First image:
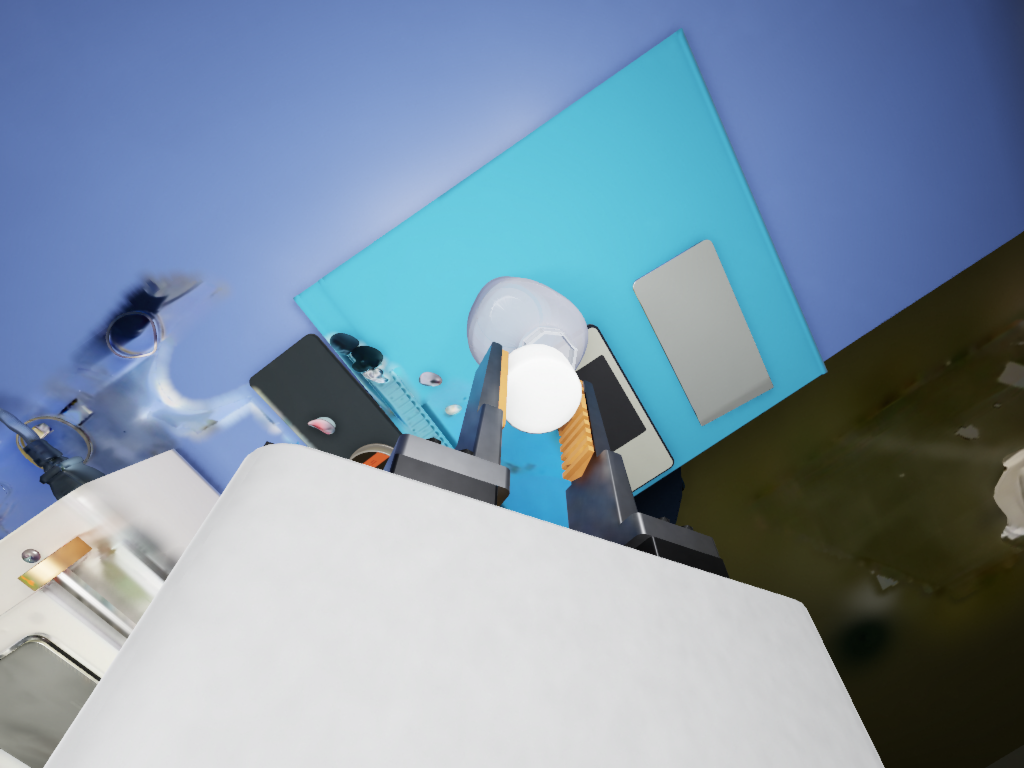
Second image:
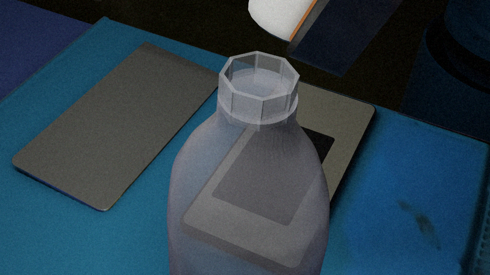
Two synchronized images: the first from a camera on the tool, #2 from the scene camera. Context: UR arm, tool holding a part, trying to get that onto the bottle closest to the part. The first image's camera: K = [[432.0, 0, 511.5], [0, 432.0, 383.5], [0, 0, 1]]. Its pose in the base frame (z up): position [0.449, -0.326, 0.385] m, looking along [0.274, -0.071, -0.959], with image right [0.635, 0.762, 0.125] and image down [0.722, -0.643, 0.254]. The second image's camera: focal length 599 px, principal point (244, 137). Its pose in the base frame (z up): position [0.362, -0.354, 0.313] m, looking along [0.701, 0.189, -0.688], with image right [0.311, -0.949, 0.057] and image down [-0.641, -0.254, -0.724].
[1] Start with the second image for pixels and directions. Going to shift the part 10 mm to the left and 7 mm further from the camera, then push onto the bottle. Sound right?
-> Not yet. Tilt the part's rear end 8° to the left and 5° nearer to the camera, pivoting on its leading end. Then make that move, and slide it straight on.
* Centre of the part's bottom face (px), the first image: (533, 380)
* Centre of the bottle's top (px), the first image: (550, 357)
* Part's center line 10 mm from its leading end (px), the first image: (538, 391)
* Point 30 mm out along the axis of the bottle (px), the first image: (567, 373)
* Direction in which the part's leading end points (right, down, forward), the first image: [-0.11, -0.41, 0.90]
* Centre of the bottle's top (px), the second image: (259, 74)
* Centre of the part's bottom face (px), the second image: (302, 20)
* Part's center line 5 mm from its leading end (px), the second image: (307, 4)
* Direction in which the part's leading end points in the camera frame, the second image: [-0.20, 0.76, 0.62]
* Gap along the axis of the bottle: 25 mm
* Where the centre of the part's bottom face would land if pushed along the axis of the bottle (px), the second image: (291, 92)
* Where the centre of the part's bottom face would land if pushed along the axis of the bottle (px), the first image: (524, 366)
